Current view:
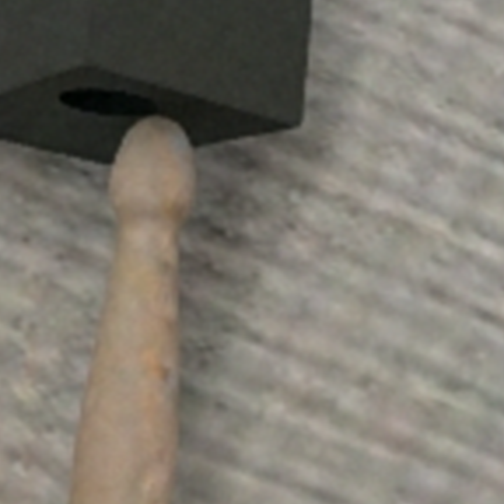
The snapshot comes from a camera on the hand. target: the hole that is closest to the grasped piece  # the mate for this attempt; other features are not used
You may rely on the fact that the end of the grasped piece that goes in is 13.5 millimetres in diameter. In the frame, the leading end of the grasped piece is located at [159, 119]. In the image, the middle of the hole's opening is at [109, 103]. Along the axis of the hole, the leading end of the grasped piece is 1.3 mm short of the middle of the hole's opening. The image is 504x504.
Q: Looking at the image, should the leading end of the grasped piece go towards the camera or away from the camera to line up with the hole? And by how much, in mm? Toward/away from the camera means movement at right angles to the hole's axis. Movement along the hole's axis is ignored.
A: Can't tell exactly from this view: probably between 9.0 mm towards and 1.0 mm away. I'd look again from closer, or from another side.
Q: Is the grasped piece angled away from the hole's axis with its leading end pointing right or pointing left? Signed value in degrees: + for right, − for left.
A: -1
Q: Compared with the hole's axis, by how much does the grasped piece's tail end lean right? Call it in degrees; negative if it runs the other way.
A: +1
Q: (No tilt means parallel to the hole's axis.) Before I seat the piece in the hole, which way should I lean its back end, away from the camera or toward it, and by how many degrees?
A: Away from the camera, by 7 degrees.
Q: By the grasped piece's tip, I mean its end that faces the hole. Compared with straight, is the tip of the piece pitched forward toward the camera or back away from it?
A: The tip is pitched back away from the camera.
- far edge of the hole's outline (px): [108, 115]
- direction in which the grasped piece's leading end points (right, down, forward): [0.10, -0.98, 0.18]
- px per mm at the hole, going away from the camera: 1.6
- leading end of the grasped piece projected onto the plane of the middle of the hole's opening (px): [160, 112]
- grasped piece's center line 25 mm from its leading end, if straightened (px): [141, 274]
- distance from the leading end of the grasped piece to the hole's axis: 8.5 mm
